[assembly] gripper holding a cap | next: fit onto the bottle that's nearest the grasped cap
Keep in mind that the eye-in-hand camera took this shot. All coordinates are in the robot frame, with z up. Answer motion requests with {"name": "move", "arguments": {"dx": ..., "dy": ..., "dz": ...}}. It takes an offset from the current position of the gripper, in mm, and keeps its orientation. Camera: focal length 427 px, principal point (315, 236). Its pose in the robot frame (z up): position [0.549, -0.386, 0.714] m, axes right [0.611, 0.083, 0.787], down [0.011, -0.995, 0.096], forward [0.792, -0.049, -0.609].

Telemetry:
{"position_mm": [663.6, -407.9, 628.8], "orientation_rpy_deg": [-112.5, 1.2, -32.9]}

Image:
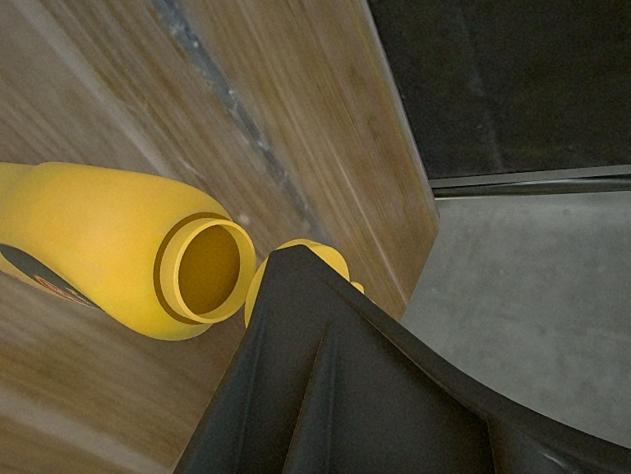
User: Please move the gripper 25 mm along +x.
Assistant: {"name": "move", "arguments": {"dx": 25.0, "dy": 0.0, "dz": 0.0}}
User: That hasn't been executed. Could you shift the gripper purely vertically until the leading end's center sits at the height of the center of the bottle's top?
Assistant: {"name": "move", "arguments": {"dx": 0.0, "dy": 0.0, "dz": -20.2}}
